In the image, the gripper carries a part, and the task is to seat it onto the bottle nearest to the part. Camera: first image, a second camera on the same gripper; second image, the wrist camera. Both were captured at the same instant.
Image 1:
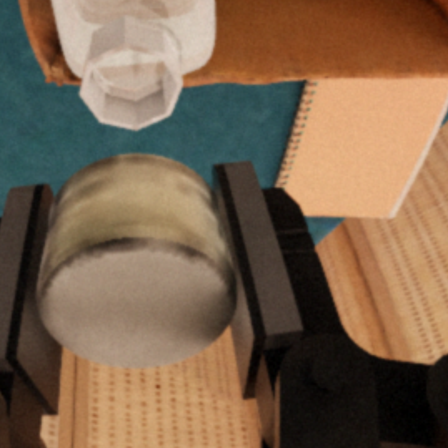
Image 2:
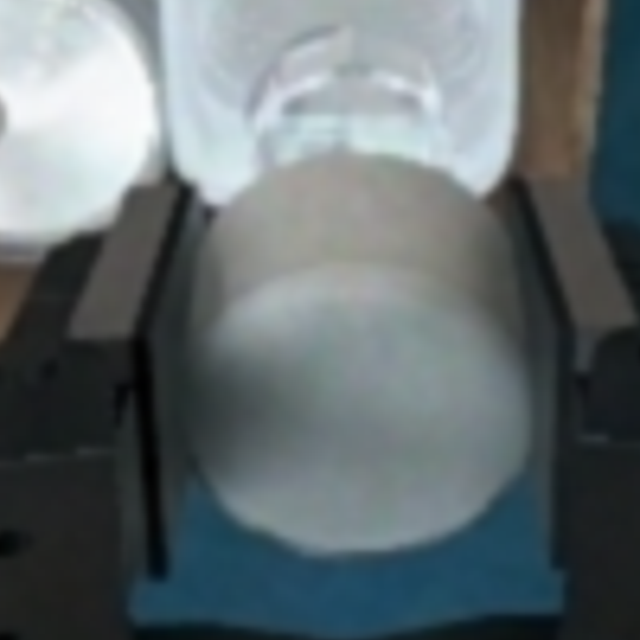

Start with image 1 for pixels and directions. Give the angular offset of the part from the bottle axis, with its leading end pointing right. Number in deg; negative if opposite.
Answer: 0

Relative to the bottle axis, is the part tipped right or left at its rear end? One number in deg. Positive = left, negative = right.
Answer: 0
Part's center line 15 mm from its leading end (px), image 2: (356, 387)
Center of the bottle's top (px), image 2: (353, 163)
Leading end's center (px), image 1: (135, 228)
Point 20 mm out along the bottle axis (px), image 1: (132, 135)

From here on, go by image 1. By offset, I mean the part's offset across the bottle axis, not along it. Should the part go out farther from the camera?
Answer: No
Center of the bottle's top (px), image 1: (131, 88)
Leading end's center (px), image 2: (356, 294)

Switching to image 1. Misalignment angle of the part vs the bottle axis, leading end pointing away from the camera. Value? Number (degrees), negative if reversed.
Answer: 10

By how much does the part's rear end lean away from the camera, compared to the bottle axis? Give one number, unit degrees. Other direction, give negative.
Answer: -10
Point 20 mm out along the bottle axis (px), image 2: (354, 221)
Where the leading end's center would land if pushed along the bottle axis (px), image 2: (353, 145)
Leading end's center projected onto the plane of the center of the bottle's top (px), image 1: (132, 96)
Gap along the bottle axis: 45.5 mm
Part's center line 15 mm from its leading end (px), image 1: (136, 286)
